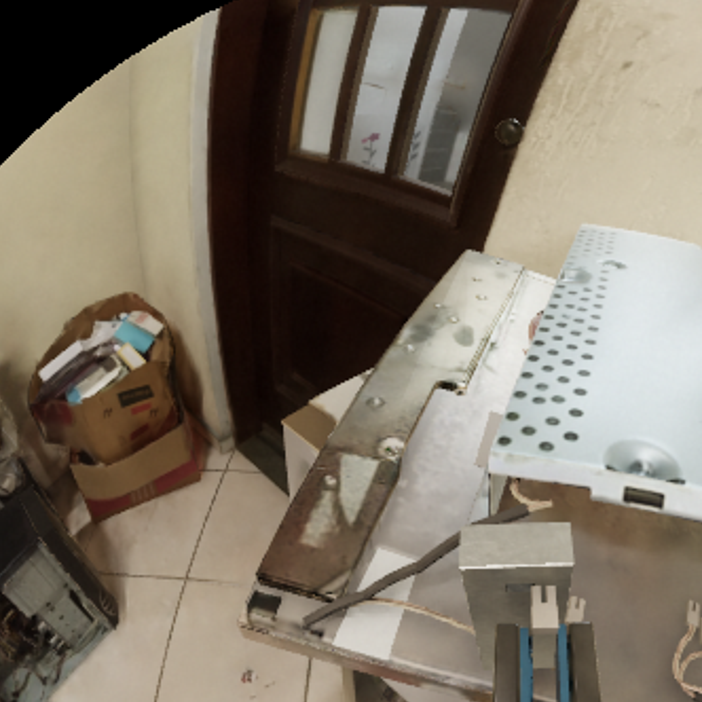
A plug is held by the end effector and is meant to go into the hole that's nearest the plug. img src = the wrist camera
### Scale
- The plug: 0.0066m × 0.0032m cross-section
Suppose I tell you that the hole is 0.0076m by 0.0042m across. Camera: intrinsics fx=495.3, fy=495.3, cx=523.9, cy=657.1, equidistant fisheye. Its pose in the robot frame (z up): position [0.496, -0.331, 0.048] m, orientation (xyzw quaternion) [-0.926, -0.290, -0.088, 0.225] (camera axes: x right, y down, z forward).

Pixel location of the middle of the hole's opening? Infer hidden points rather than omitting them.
[520, 587]

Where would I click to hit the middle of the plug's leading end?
[543, 588]

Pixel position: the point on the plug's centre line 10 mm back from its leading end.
[544, 620]

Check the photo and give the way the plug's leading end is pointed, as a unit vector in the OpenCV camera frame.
[-0.02, -0.87, 0.49]

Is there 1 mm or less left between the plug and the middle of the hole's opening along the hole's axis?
yes

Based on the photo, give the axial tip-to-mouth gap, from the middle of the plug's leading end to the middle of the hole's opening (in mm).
0.7 mm

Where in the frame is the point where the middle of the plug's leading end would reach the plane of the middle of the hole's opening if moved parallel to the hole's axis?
[543, 586]

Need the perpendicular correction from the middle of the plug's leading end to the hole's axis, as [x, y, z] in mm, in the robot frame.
[-4.7, -3.1, -2.0]

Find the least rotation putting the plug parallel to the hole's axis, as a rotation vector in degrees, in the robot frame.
[6, 4, 3]

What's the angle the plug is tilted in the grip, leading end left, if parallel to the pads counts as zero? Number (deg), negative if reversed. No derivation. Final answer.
0.5

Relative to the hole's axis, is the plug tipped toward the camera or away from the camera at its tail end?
toward

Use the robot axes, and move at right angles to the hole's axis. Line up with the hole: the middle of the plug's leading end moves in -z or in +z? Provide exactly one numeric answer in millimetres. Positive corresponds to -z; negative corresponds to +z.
2.0

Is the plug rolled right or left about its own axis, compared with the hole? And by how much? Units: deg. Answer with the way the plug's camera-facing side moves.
Unclear from this view: somewhere between 18.0 degrees left and 21.0 degrees right. A closer look or another angle would help.

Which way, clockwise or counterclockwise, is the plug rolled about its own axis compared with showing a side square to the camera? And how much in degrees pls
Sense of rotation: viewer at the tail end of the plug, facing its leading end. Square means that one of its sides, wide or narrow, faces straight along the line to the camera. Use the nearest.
Unclear from this view: somewhere between 18.0 degrees clockwise and 21.0 degrees counterclockwise. I'd look again from closer, or from another side.

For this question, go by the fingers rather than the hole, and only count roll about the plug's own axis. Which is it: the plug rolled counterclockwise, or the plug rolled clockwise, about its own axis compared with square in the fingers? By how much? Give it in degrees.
Unclear from this view: somewhere between 34.0 degrees clockwise and 6.0 degrees counterclockwise. I'd look again from closer, or from another side.
